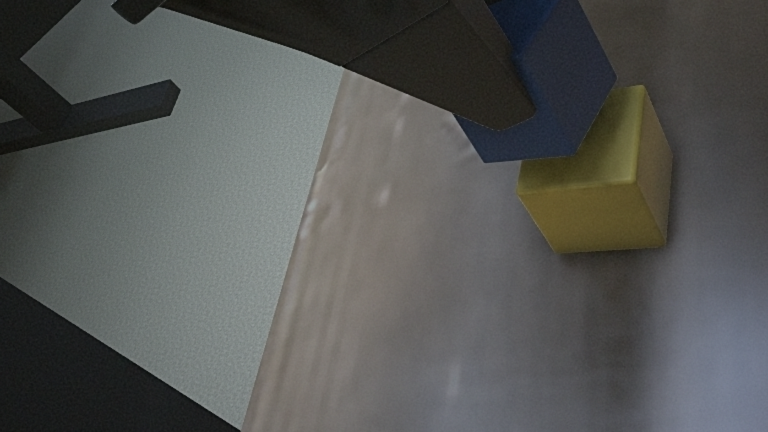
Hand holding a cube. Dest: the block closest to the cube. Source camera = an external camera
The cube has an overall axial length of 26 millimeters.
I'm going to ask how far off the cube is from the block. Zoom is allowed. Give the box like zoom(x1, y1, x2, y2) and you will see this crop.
zoom(460, 20, 750, 310)
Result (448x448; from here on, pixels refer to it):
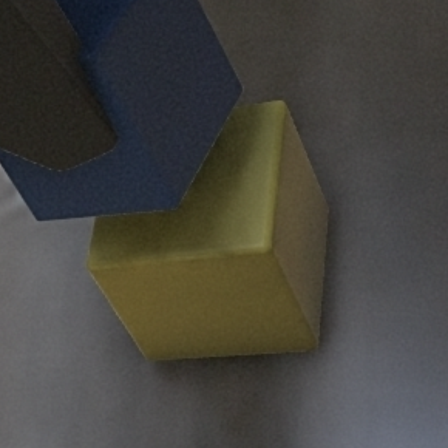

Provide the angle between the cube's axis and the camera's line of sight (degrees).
60

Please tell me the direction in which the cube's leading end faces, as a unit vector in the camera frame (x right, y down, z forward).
[0.52, 0.70, 0.48]

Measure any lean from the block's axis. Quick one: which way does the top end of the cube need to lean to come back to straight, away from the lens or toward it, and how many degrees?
Toward the lens, 15°

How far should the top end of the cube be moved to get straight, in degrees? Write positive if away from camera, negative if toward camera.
-15°

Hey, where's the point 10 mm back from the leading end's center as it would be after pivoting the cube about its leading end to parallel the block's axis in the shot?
(115, 112)

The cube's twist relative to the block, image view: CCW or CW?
CW

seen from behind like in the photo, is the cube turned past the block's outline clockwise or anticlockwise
clockwise

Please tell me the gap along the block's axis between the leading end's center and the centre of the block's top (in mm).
7.7

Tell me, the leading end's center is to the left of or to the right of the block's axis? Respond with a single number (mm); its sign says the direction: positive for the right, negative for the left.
-3.8

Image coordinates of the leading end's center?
(140, 157)

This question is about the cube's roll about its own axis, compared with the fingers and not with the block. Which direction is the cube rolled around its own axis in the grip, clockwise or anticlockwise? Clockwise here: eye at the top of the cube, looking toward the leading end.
clockwise

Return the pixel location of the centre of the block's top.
(183, 181)

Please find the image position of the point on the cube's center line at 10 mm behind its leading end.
(109, 103)

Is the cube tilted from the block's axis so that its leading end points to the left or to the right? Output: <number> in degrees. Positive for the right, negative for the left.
1

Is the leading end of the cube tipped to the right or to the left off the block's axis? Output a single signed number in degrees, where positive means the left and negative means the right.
-1

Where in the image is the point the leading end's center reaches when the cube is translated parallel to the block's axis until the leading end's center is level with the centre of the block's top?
(157, 190)

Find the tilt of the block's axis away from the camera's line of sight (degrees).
43

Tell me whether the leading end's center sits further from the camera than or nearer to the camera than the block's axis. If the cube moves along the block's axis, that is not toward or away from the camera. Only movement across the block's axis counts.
further

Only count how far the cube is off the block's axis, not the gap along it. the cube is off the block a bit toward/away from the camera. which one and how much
away, 0.9 mm
